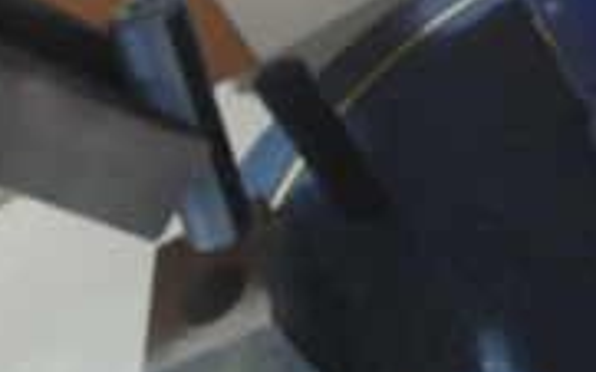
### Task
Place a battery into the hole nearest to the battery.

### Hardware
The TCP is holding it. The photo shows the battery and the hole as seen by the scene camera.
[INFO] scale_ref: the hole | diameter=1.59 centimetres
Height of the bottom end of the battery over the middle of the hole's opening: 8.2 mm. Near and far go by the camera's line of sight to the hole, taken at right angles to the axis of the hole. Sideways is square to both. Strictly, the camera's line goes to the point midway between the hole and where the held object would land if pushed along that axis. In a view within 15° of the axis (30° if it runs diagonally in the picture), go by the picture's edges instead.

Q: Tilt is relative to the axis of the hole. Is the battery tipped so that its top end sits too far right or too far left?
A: right
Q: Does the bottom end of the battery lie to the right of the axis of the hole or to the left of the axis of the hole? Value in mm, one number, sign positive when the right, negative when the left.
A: +9.7
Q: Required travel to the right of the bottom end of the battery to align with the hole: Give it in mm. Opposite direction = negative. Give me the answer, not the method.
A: -9.7
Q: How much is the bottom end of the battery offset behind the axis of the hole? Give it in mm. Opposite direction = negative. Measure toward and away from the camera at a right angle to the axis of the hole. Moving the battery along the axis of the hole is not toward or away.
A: +3.3
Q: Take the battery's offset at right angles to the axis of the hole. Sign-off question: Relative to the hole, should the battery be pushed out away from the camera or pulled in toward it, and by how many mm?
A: In toward the camera, 3.3 mm
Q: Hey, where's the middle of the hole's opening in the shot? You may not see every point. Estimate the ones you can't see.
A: x=212, y=294
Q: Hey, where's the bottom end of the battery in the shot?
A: x=220, y=229
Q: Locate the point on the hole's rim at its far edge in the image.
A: x=199, y=276
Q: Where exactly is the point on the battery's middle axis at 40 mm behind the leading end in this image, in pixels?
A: x=159, y=51
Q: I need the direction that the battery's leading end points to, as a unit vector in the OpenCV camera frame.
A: [0.29, 0.83, 0.47]
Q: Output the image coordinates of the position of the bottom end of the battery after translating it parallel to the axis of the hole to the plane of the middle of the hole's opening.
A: x=242, y=255
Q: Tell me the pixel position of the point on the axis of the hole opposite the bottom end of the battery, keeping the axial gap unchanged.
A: x=190, y=268
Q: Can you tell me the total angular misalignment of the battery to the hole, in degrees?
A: 18 degrees
